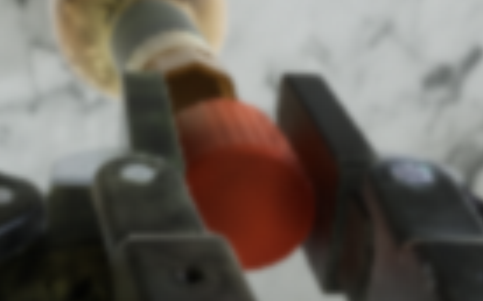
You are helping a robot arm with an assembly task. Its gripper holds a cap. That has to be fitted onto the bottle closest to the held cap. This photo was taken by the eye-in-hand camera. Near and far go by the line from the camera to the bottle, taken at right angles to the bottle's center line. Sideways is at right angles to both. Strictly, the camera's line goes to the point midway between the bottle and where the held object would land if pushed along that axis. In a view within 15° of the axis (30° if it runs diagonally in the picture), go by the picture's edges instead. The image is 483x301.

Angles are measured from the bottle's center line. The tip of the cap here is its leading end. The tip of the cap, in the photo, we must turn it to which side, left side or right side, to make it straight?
left
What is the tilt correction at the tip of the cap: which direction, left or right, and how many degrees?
Left, 4°
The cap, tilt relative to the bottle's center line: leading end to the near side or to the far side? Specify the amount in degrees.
6 degrees to the near side
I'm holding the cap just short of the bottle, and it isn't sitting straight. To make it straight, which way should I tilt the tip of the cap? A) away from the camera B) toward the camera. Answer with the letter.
A
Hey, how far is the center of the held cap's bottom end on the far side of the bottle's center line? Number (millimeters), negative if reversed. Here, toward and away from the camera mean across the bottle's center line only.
3.5
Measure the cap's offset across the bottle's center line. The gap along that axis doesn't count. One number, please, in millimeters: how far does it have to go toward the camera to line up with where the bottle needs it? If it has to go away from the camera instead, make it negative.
+3.5 mm
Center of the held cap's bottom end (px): (219, 158)
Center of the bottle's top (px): (192, 108)
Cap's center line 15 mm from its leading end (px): (236, 202)
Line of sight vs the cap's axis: 30 degrees
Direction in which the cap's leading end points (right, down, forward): [-0.03, -0.38, 0.93]
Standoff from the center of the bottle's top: 19.2 mm
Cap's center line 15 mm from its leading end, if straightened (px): (238, 191)
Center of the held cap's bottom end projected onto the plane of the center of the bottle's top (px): (200, 123)
